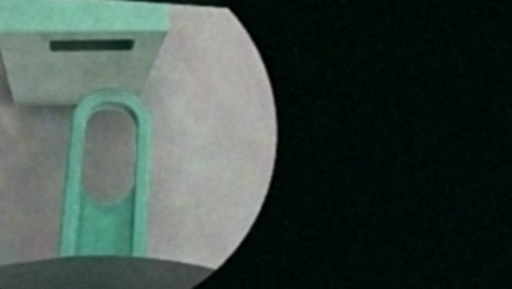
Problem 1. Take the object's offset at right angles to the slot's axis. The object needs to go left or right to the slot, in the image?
Left
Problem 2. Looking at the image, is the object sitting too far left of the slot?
No
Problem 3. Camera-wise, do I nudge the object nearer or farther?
nearer
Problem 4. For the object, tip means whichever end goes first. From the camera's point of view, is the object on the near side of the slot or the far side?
The far side.
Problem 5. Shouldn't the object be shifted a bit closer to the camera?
Yes
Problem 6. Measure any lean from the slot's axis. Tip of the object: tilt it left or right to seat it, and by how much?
Left by 6°
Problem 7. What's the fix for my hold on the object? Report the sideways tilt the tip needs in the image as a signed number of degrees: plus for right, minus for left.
-6°
